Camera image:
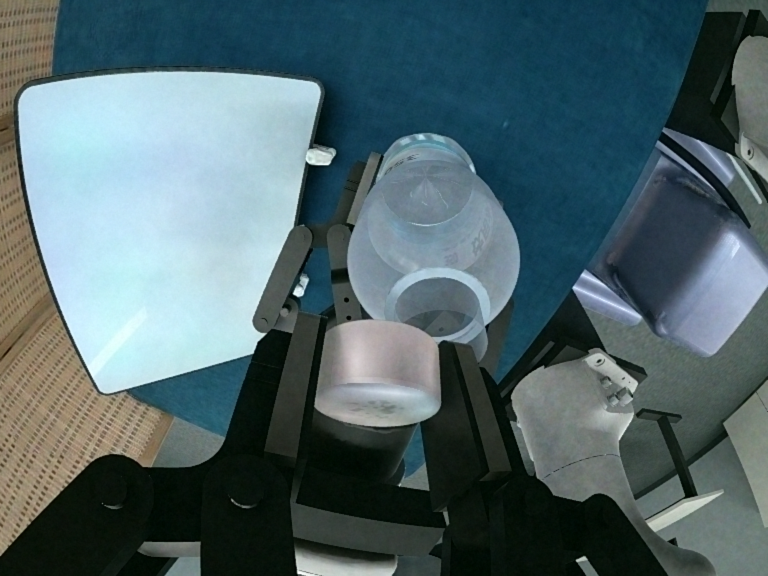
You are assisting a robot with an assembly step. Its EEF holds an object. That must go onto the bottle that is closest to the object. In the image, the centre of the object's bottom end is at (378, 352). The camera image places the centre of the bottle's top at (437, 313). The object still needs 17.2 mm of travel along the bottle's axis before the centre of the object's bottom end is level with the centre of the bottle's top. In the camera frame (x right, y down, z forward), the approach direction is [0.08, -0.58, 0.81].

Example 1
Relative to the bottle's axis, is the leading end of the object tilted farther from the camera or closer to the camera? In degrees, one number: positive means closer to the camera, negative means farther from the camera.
+15
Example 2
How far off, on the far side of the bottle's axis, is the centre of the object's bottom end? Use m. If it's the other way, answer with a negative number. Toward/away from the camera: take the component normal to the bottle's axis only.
-0.0009
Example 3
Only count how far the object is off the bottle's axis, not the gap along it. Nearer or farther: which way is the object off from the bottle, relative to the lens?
Nearer
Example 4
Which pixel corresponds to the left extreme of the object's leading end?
(319, 351)
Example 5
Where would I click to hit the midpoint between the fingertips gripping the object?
(377, 373)
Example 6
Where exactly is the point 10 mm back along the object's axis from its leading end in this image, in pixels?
(376, 389)
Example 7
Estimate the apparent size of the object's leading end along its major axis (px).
120
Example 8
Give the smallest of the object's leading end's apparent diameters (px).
59
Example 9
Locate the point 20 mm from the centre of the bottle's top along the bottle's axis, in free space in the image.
(440, 365)
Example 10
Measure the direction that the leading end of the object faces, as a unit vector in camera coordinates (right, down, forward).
[0.04, -0.77, 0.64]
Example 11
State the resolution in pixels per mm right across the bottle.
3.4
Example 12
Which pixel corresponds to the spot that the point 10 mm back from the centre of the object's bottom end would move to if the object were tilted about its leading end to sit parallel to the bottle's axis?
(373, 384)
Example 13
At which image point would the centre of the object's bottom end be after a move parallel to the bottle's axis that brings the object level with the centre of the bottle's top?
(383, 309)
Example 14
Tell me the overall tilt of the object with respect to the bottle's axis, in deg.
15
